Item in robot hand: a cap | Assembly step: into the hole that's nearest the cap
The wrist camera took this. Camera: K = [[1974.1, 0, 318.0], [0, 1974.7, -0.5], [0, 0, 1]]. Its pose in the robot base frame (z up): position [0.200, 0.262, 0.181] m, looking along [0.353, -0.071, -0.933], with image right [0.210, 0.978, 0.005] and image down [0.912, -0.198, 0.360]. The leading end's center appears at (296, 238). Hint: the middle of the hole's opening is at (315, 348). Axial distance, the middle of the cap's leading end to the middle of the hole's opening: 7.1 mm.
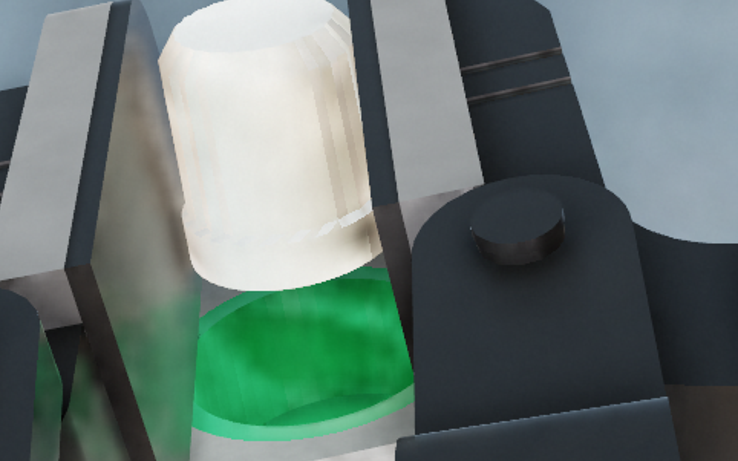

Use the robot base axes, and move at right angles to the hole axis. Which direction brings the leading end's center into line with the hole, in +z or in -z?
+z

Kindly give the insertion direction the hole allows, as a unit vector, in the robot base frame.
[1.00, -0.03, 0.00]

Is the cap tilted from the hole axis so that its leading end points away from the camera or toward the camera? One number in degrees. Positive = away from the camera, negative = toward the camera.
-1

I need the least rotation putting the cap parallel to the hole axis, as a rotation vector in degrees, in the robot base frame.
[0, 1, 1]

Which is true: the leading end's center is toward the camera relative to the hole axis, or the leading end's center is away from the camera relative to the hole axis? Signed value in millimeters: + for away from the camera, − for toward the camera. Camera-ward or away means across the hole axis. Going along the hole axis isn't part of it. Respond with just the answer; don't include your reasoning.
4.2

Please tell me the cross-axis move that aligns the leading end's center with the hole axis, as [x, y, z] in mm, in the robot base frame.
[0.0, 0.2, 4.2]
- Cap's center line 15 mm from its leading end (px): (261, 55)
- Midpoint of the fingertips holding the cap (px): (270, 129)
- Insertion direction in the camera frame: [0.18, 0.92, 0.36]
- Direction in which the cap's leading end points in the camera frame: [0.17, 0.93, 0.34]
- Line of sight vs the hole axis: 59 degrees
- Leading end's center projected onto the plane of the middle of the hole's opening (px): (313, 319)
